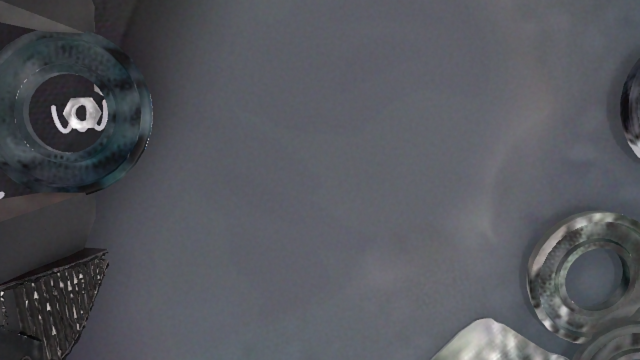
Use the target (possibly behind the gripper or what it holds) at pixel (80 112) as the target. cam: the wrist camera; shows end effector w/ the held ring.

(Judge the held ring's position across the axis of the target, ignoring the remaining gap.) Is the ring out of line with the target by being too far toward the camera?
No
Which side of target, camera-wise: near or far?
Far.
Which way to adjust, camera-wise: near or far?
Near.
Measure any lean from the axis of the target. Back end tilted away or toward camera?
toward
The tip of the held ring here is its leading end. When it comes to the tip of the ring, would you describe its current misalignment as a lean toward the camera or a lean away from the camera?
Away
